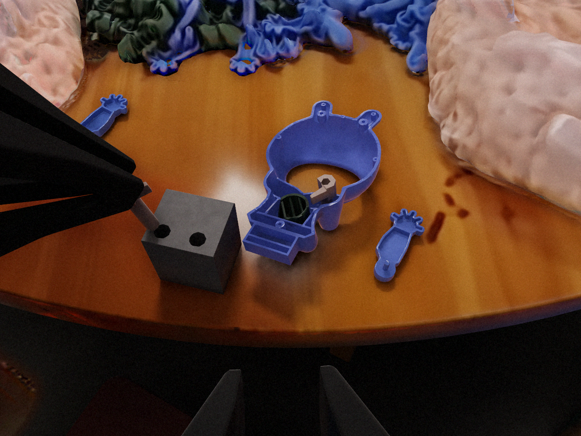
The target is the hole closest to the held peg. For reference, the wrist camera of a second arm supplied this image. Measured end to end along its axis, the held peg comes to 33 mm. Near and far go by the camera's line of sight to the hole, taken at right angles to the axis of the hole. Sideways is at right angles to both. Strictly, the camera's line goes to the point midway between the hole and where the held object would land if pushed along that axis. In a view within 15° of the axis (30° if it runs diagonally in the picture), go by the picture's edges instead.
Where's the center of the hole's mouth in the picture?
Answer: (162, 231)
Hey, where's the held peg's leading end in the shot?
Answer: (152, 224)
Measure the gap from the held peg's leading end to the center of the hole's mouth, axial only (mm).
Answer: 3 mm
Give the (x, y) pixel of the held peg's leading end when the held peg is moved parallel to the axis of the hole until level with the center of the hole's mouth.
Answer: (154, 228)
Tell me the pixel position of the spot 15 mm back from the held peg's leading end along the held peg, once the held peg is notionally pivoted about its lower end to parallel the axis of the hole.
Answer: (144, 205)
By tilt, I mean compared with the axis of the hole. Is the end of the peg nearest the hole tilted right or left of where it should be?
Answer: right
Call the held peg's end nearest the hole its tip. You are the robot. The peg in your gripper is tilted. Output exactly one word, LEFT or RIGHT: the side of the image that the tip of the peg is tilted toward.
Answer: RIGHT
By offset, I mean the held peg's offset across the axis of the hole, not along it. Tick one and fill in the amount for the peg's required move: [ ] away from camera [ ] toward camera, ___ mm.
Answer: Toward camera, 3 mm
